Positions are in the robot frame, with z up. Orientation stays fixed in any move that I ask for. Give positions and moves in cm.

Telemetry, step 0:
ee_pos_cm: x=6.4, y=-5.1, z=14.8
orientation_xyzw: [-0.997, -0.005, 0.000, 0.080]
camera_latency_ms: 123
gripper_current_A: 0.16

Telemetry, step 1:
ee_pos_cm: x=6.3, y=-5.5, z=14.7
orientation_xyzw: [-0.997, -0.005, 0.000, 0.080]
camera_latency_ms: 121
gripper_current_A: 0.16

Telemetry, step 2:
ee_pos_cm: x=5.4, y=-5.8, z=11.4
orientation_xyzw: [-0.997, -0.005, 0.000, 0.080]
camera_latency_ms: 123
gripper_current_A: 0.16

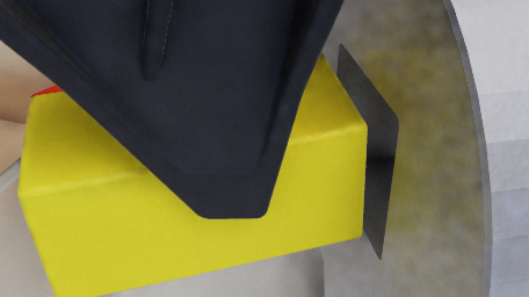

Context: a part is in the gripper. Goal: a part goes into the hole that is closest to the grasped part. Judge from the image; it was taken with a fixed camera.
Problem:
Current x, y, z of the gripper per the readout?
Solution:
x=5.4, y=-5.8, z=11.4

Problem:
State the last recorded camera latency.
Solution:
123 ms
